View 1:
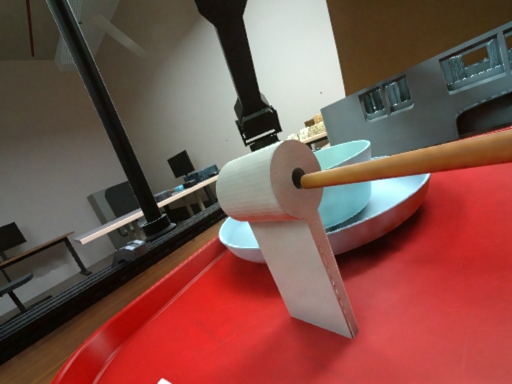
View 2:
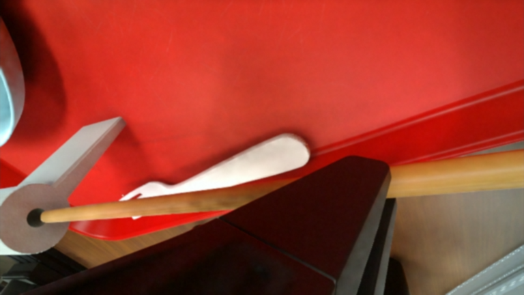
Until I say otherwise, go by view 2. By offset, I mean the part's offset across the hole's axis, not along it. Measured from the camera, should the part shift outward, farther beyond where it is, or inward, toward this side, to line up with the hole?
Inward
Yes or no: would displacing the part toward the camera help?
Yes
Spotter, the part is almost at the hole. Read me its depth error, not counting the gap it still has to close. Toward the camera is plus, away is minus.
-2.0 mm
